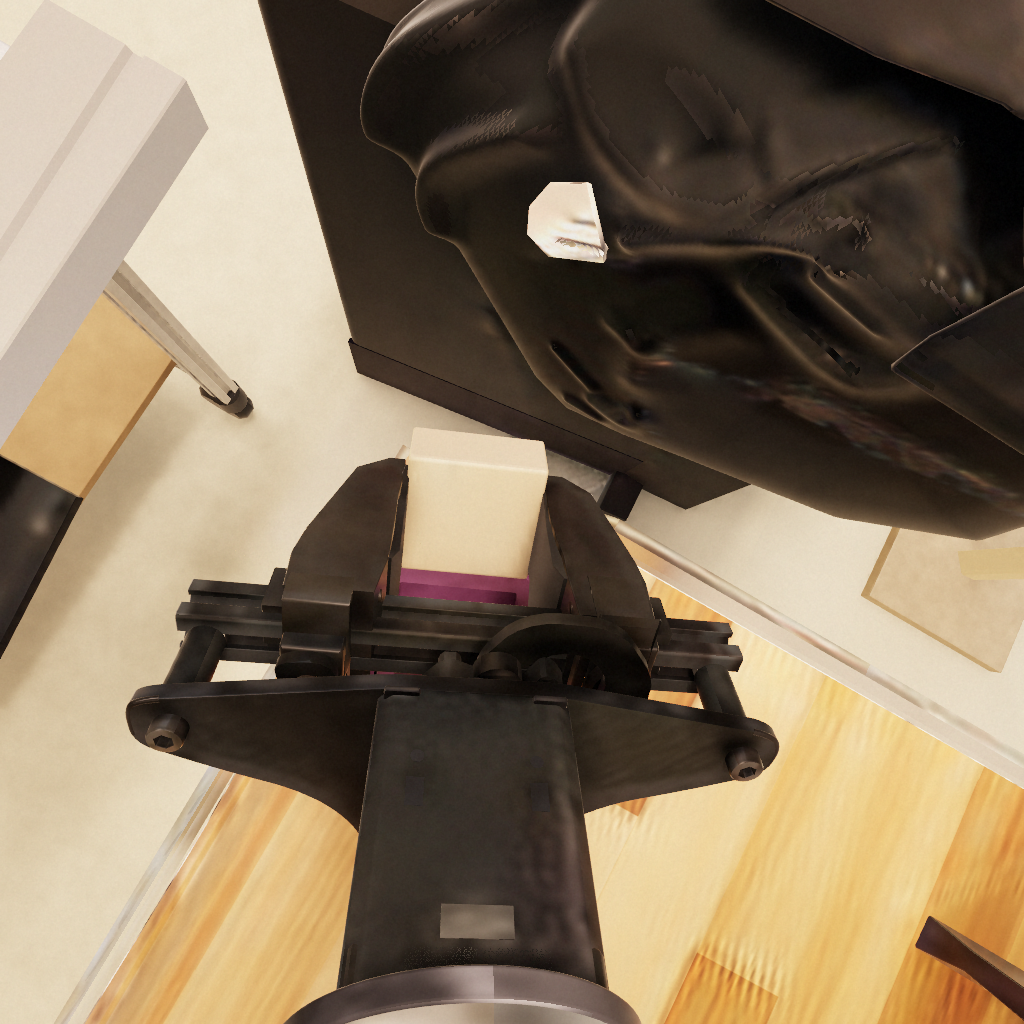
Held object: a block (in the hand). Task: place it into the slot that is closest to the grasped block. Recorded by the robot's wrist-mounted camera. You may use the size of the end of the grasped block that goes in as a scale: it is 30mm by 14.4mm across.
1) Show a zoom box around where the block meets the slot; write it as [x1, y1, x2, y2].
[300, 390, 570, 660]
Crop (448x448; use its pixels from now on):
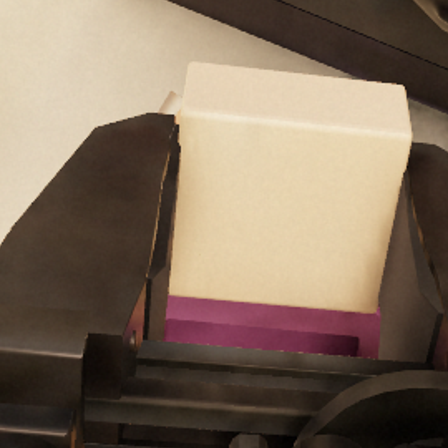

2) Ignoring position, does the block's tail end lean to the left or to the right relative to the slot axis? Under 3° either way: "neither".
neither

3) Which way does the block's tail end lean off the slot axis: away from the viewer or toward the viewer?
toward

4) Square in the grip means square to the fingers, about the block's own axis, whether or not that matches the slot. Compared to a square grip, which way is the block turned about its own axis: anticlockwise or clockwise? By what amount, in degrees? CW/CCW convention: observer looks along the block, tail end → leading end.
0°
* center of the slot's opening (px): [263, 355]
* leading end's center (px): [273, 277]
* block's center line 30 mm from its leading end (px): [298, 99]
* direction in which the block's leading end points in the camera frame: [-0.15, 0.82, 0.55]
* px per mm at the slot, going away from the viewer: 3.9
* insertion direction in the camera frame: [-0.15, 0.87, 0.46]
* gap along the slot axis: 13.9 mm
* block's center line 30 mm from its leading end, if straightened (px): [299, 89]
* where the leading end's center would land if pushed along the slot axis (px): [262, 354]
